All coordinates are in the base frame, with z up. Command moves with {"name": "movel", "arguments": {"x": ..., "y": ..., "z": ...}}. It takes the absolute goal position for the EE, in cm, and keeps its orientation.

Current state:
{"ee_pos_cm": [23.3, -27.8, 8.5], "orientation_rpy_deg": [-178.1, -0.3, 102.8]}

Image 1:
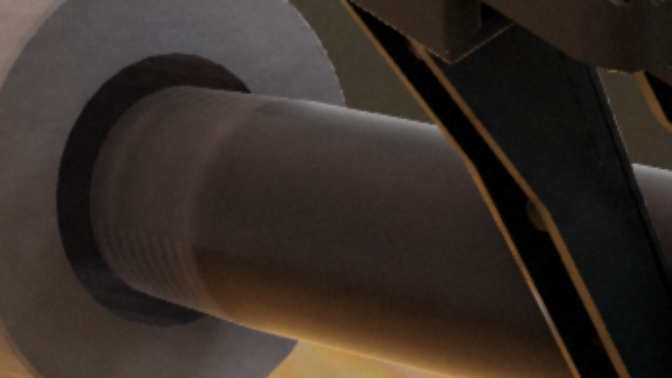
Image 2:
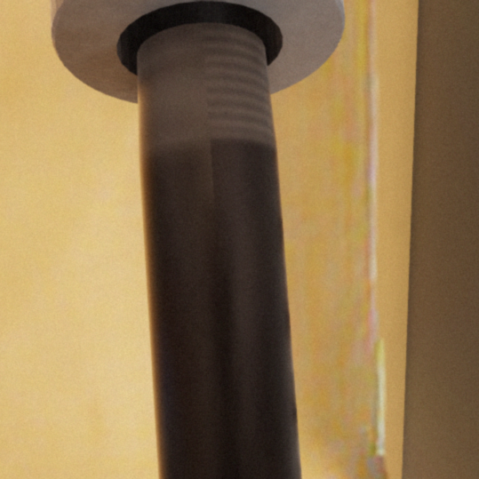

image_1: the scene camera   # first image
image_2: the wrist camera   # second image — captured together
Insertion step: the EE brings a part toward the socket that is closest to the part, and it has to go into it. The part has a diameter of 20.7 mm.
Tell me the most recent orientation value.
[-178.1, -0.3, 102.8]
